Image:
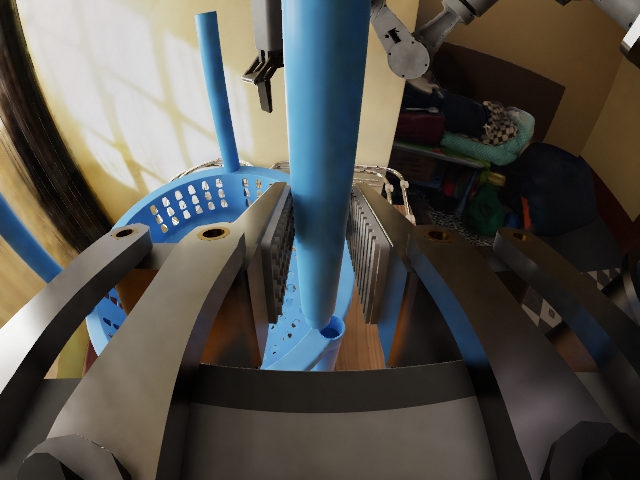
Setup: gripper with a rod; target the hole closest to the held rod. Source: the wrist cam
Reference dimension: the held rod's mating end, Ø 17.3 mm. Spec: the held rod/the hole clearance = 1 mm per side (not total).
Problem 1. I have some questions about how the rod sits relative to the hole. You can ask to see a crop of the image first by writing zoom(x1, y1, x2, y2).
zoom(250, 260, 350, 360)
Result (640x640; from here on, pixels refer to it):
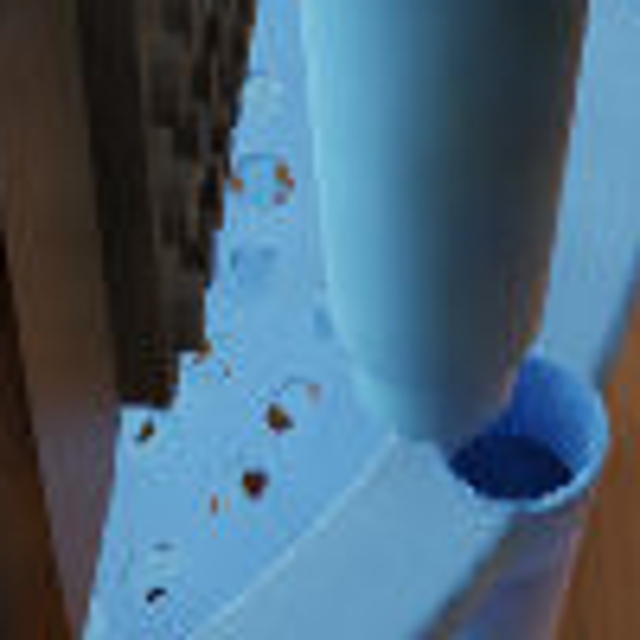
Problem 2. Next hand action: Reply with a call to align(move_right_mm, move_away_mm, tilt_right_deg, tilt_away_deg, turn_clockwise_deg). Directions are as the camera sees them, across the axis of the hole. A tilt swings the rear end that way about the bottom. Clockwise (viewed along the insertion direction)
align(9.8, 6.0, 0, 0, 0)
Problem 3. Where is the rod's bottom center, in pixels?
(435, 372)
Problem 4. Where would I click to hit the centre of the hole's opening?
(517, 428)
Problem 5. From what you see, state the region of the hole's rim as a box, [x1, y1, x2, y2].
[437, 357, 595, 502]
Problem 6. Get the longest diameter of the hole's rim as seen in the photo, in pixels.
158 px
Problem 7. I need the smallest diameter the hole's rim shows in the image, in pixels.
144 px
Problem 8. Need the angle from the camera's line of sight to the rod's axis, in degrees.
24°
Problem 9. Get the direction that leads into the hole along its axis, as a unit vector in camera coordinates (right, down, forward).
[-0.02, 0.64, 0.77]
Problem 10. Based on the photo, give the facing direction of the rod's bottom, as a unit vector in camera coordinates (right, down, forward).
[-0.02, 0.64, 0.77]
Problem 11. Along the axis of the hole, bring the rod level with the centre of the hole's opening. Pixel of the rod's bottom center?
(433, 467)
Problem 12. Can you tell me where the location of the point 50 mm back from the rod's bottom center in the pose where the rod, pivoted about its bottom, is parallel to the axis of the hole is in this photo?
(441, 133)
